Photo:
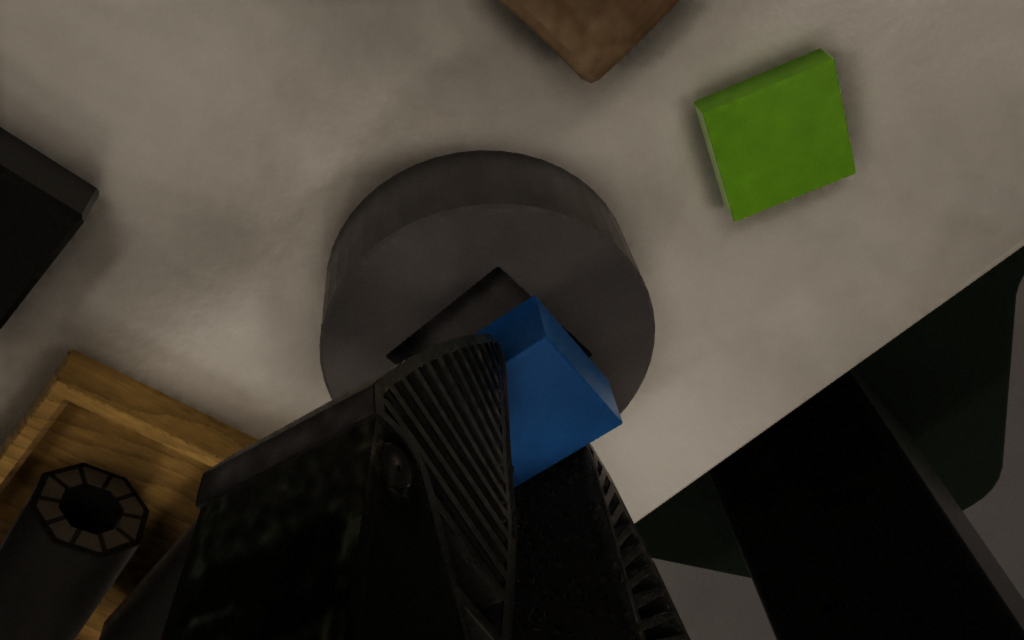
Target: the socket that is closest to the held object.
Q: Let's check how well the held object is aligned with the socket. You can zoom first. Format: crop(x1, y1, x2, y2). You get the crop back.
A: crop(260, 170, 720, 630)
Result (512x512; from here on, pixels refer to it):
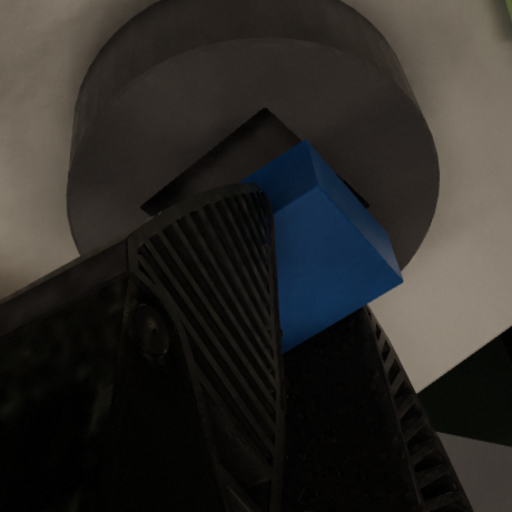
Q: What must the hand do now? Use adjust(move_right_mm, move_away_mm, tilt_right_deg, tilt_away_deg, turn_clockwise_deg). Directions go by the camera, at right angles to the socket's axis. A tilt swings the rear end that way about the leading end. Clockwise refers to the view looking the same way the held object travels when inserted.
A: adjust(-3.9, 0.1, -1, 0, -6)
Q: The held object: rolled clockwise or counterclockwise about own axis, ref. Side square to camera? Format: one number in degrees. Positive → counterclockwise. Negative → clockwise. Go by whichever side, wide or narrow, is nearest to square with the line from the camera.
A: 25
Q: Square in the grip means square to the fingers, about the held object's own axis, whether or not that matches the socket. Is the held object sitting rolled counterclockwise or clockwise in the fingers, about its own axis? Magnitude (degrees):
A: 1° counterclockwise
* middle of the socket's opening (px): [256, 206]
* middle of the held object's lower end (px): [285, 227]
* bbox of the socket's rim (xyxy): [139, 106, 371, 294]
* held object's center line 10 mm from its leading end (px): [294, 268]
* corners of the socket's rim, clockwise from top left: [139, 207], [265, 106], [371, 205], [249, 294]
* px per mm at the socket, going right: 6.1
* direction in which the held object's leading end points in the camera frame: [-0.13, -0.57, 0.81]
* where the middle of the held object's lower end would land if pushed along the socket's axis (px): [280, 201]
